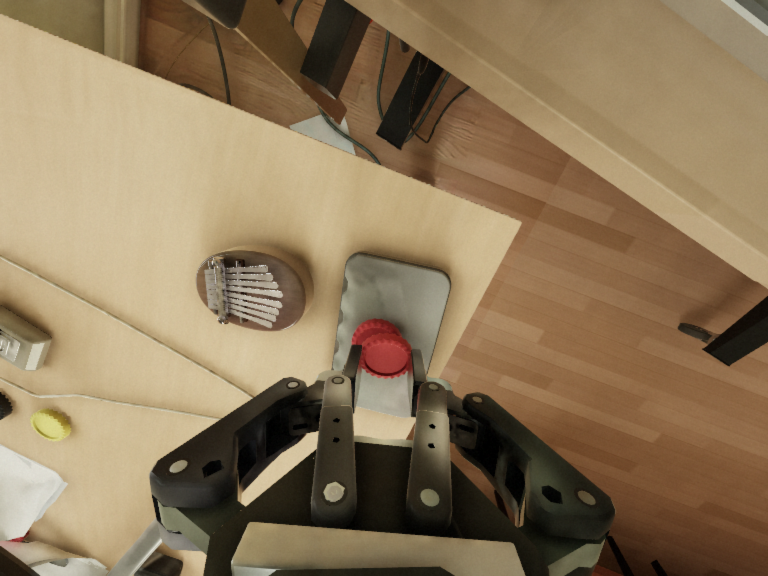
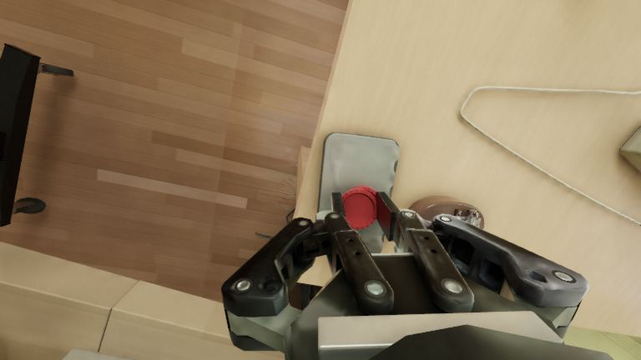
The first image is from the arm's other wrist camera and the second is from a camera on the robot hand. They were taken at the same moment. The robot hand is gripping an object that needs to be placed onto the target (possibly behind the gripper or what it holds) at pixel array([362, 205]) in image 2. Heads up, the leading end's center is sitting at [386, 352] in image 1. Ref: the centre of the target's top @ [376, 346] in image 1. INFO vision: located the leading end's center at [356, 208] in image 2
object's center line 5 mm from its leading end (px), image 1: [385, 358]
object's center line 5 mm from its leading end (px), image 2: [357, 209]

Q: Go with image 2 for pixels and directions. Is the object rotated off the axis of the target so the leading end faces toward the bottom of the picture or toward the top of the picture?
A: down

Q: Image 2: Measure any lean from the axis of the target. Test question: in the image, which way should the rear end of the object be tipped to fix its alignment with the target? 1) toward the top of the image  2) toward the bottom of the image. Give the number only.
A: 2

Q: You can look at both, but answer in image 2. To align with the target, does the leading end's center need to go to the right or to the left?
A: right

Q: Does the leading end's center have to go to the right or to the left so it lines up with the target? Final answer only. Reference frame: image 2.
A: right
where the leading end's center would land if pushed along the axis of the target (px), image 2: [355, 205]
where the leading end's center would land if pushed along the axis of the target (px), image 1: [387, 348]
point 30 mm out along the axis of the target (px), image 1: [368, 375]
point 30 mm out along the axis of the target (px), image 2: [375, 221]

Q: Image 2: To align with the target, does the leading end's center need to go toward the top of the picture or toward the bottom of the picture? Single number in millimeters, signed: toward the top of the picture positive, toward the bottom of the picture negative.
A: -0.3
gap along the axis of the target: 5.5 mm

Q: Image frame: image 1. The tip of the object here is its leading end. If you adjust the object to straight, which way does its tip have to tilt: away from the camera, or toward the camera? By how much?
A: Away from the camera, 11 degrees

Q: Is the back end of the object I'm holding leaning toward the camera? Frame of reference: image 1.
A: No.
